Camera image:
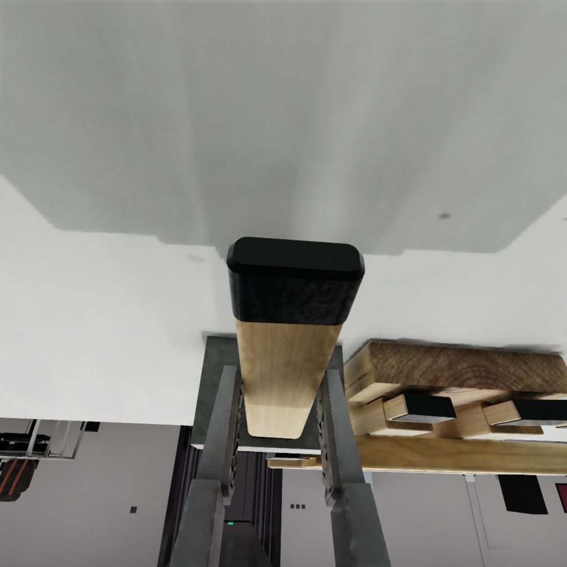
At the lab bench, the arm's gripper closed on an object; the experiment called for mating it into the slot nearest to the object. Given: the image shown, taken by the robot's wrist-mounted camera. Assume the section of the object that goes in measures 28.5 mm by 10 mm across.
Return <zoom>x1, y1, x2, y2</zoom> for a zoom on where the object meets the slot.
<zoom>210, 330, 330, 450</zoom>
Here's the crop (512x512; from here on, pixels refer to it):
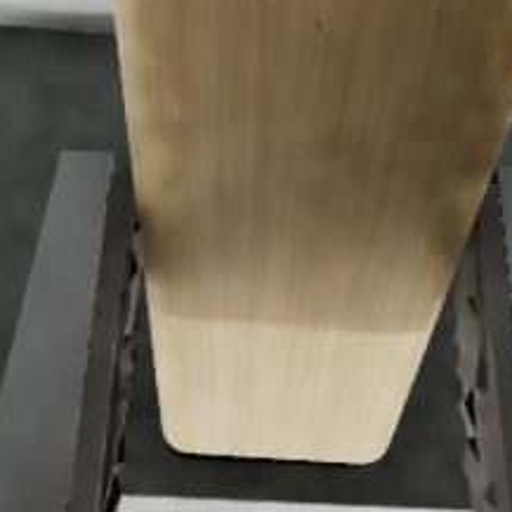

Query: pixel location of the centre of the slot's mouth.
[275, 417]

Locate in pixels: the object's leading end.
[276, 419]

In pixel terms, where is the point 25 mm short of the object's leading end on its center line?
[284, 359]

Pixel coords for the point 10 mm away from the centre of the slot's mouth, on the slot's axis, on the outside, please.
[282, 408]

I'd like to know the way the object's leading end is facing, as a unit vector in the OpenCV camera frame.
[-0.05, 0.61, 0.79]

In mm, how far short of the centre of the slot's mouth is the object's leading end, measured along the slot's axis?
Can't tell exactly when looking along the axis: probably 0 to 17 mm. A side view would help.

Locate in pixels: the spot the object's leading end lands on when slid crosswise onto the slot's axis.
[283, 407]

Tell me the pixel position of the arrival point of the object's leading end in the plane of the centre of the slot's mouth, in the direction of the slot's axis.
[269, 429]

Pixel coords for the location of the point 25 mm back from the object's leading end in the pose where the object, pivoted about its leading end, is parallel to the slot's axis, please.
[297, 392]

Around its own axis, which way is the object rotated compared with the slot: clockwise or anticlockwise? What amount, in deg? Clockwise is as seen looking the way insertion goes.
Clockwise, 1.3°

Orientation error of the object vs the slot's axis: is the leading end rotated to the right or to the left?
Right

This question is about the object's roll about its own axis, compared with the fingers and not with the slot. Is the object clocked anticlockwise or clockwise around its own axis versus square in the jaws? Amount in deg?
Clockwise, 2.0°

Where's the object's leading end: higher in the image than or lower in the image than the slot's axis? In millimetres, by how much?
Lower, 1.4 mm

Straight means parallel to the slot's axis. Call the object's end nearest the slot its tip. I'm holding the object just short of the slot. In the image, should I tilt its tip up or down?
Up

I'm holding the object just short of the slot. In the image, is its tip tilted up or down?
Down
